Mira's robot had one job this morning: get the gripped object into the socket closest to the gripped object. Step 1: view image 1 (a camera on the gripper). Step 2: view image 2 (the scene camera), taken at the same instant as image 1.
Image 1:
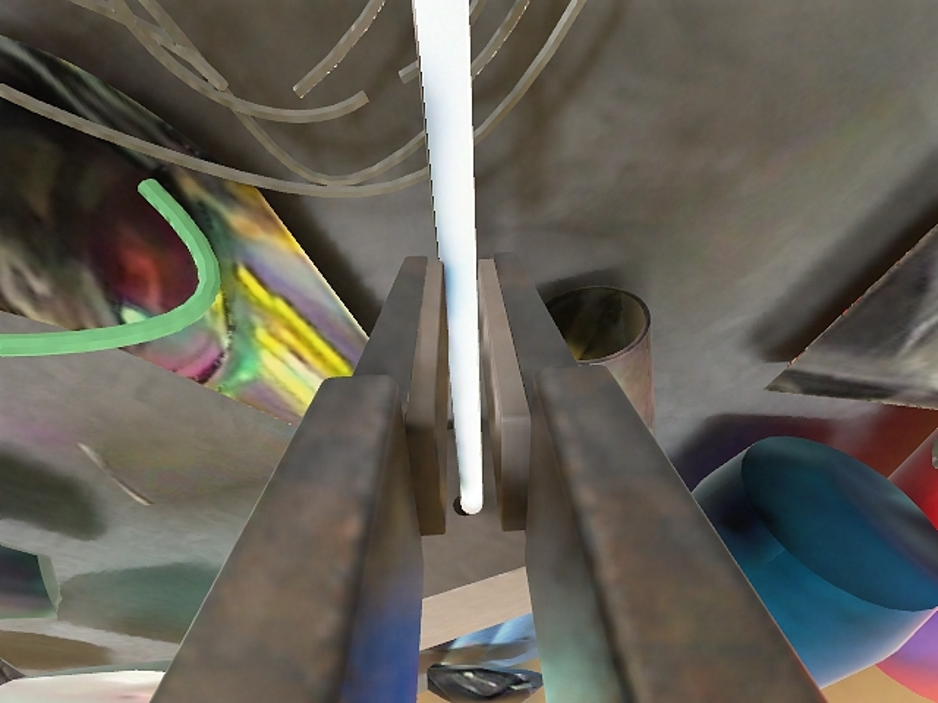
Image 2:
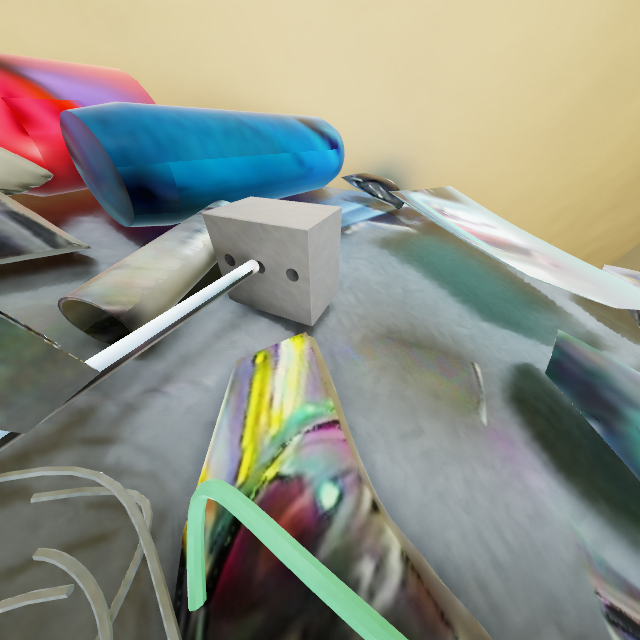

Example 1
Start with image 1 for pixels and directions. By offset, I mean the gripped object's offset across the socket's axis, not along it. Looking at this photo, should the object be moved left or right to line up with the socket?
It should be moved left.
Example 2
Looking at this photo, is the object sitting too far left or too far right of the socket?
It's sitting too far right.
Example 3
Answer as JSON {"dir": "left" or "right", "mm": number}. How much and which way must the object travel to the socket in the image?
{"dir": "left", "mm": 2.7}
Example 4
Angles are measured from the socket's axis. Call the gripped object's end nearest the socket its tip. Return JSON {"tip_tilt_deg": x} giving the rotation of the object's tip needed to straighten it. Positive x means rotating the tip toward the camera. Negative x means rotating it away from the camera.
{"tip_tilt_deg": 2}
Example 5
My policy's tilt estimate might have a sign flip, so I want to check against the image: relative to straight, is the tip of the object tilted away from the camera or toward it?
The tip is tilted away from the camera.
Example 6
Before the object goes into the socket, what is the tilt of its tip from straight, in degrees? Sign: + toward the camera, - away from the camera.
-2°
